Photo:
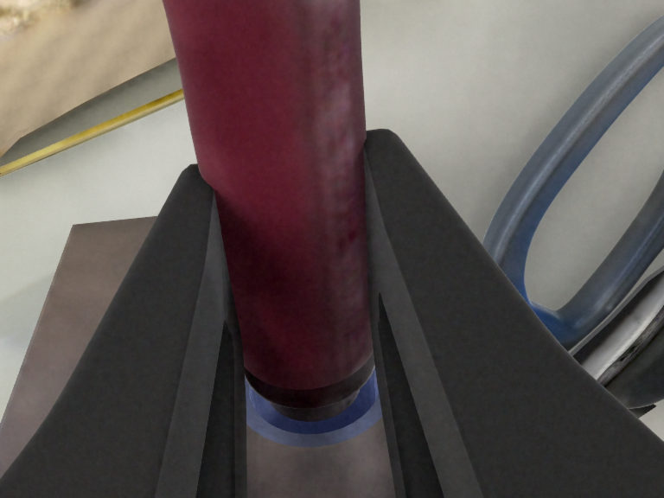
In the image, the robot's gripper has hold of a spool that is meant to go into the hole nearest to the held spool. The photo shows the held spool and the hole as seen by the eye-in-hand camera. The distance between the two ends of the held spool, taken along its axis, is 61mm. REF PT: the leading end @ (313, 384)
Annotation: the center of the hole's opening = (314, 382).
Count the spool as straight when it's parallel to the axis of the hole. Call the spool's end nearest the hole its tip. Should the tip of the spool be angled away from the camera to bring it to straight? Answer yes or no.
no
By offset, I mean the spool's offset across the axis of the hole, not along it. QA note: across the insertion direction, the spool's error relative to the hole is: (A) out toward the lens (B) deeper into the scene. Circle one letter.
A
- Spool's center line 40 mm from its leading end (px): (275, 89)
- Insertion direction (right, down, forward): [0.07, 0.81, 0.59]
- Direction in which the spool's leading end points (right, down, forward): [0.07, 0.77, 0.63]
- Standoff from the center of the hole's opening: 5.3 mm
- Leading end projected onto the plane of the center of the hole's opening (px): (316, 413)
